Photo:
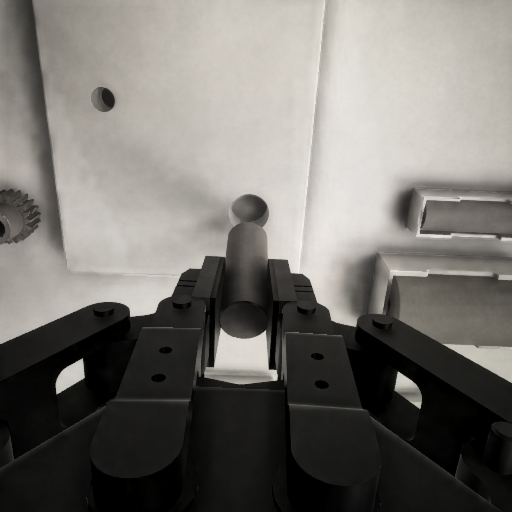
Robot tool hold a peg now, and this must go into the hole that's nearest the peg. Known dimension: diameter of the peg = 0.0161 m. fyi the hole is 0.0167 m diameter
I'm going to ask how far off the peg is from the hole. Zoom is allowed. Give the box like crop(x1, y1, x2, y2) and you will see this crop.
crop(100, 160, 330, 390)
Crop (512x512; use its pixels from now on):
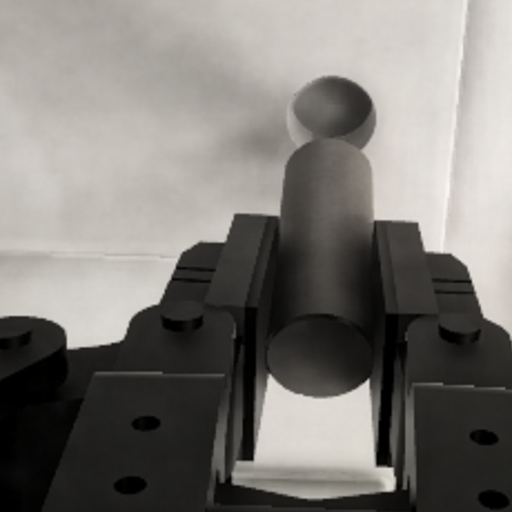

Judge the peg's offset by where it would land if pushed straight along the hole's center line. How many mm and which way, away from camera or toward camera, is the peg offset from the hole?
6.1 mm away from the camera.

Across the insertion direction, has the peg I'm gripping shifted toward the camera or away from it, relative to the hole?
It has shifted away from the camera.

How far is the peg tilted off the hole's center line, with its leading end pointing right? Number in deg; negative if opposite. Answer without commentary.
+1

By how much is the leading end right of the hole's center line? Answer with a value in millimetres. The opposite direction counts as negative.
-0.3

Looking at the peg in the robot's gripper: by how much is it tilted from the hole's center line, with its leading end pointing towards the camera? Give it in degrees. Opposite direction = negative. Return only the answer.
+11

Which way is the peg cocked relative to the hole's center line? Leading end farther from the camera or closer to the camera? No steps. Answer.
Closer

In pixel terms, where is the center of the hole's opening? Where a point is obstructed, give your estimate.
[331, 119]

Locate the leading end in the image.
[328, 175]

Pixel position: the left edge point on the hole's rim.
[287, 118]

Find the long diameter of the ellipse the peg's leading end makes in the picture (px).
88

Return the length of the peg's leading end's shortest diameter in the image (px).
75

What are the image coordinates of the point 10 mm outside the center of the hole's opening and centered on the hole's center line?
[331, 136]

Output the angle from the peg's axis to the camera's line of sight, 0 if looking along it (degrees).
32

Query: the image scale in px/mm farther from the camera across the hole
5.0

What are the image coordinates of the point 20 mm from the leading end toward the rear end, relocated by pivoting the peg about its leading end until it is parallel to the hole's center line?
[327, 219]

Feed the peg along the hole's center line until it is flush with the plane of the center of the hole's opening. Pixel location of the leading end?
[329, 149]
